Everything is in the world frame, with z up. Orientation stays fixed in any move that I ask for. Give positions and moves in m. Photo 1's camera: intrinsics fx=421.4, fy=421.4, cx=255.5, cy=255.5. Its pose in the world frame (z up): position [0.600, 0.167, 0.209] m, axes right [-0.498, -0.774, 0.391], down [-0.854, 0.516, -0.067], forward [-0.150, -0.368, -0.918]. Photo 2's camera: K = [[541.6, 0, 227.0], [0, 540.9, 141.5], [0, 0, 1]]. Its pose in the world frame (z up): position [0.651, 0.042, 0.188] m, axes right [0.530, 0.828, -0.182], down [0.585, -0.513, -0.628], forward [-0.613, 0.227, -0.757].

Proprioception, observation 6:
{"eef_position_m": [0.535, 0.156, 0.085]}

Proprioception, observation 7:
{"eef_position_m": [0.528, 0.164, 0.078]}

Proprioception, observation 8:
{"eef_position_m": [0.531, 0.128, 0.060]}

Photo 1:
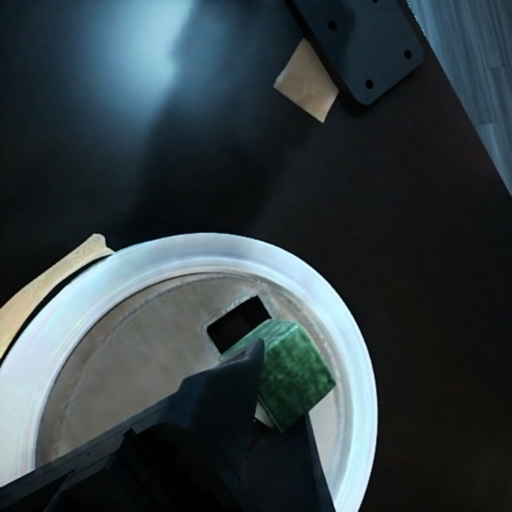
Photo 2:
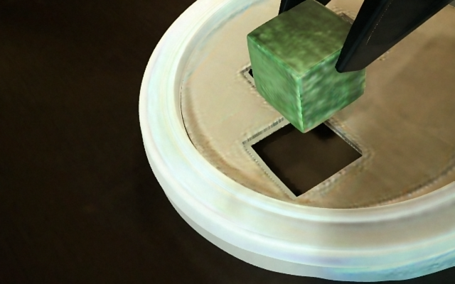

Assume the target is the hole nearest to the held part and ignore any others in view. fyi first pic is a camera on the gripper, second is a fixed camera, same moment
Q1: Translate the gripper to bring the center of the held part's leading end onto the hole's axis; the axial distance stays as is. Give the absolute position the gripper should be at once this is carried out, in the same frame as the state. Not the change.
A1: [0.535, 0.119, 0.060]
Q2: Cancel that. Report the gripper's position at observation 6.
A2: [0.535, 0.156, 0.085]
